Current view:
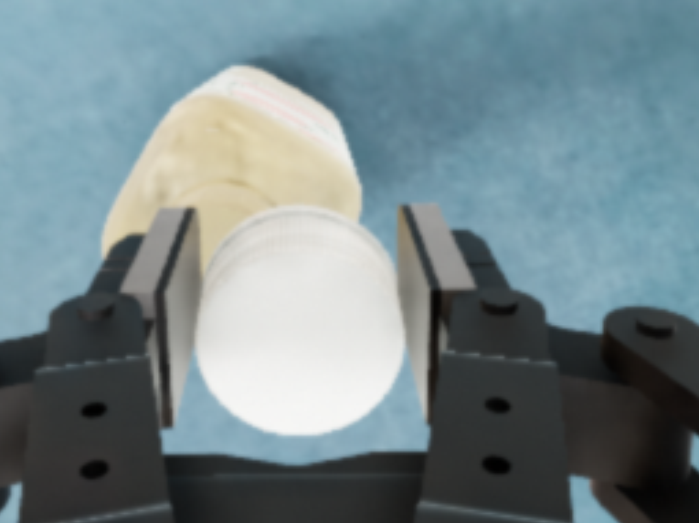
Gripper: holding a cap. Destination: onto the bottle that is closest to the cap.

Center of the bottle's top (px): (214,274)
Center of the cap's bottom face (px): (299,296)
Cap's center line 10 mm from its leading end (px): (299,322)
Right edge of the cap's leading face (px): (396,312)
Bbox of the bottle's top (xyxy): [138, 200, 289, 347]
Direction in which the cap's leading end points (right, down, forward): [0.00, -0.25, 0.97]
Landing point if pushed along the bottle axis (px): (299,274)
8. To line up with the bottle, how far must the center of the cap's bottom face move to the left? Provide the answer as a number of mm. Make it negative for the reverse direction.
17.7
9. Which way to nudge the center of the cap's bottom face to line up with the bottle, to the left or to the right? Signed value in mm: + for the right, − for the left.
-17.7
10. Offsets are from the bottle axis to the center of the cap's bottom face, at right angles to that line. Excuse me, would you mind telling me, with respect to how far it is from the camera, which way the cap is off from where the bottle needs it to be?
Too near the camera
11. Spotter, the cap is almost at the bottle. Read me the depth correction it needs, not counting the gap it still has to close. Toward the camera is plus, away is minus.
-3.3 mm
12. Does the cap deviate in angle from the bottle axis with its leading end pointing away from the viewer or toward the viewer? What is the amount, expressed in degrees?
8 deg toward
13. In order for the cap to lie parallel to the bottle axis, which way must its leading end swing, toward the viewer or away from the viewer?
Away
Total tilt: 8 deg
